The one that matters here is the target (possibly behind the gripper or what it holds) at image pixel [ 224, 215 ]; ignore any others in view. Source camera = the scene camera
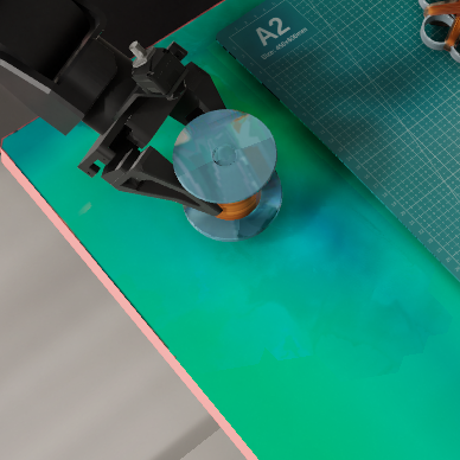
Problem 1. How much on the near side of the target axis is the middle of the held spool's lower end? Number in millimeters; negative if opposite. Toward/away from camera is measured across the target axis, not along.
-5
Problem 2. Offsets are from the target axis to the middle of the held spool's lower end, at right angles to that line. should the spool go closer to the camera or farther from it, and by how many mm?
closer to the camera, 5 mm
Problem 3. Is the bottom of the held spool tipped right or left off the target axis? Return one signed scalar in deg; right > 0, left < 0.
5.6
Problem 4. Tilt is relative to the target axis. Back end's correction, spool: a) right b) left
a
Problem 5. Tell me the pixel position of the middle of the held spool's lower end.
(232, 196)
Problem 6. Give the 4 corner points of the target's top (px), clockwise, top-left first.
(43, 200), (252, 63), (402, 232), (192, 380)
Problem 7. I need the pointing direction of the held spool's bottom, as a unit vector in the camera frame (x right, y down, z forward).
[0.01, 0.44, 0.90]
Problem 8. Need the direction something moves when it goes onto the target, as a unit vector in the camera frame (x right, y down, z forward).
[-0.08, 0.45, 0.89]
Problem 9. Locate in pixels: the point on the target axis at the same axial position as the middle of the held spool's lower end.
(225, 202)
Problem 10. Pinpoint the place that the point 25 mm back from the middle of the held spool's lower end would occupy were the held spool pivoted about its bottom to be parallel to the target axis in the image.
(233, 181)
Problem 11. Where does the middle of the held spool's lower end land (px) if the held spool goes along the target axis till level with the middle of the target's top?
(231, 209)
